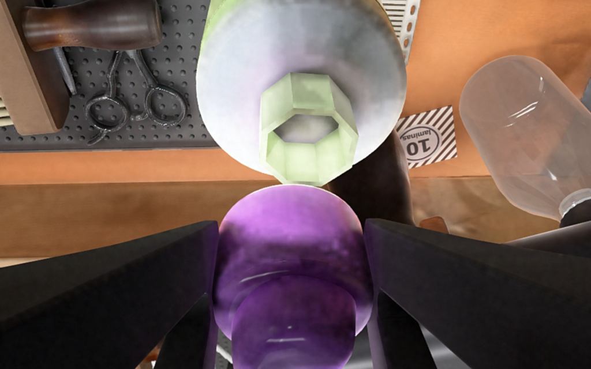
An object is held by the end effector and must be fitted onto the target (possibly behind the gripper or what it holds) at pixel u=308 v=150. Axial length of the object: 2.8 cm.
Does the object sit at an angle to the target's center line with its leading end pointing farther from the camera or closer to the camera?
Farther
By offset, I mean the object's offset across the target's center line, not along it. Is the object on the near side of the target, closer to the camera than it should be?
No
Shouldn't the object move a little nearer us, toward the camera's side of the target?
Yes
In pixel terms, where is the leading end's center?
(290, 237)
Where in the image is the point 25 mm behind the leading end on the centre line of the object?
(295, 352)
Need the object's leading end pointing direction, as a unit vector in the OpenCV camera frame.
[-0.04, -0.62, 0.78]
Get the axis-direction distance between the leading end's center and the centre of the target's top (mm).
20 mm
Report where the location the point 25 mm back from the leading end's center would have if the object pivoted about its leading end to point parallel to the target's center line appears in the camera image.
(296, 356)
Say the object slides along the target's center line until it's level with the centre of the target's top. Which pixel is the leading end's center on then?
(286, 170)
